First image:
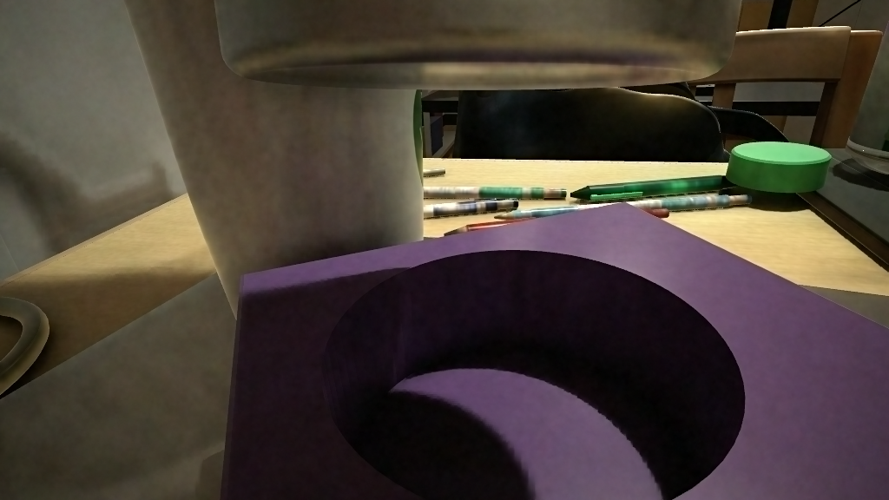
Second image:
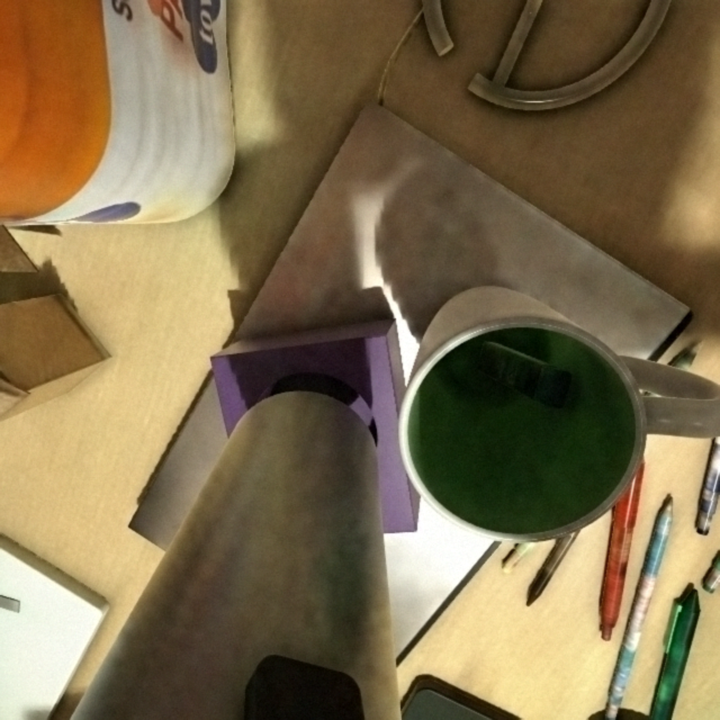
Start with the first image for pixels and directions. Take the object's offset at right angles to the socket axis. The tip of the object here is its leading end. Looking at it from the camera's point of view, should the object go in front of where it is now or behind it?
front
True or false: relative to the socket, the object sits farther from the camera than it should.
True
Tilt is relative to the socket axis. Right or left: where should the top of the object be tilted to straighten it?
left
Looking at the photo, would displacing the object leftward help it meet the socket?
No
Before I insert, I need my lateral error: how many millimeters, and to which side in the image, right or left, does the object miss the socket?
8.7 mm, left
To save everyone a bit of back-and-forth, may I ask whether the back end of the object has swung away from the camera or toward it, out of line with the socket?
Away
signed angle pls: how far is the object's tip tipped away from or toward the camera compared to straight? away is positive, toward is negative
-10°
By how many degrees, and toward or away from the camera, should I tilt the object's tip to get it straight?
10 degrees, away from the camera.
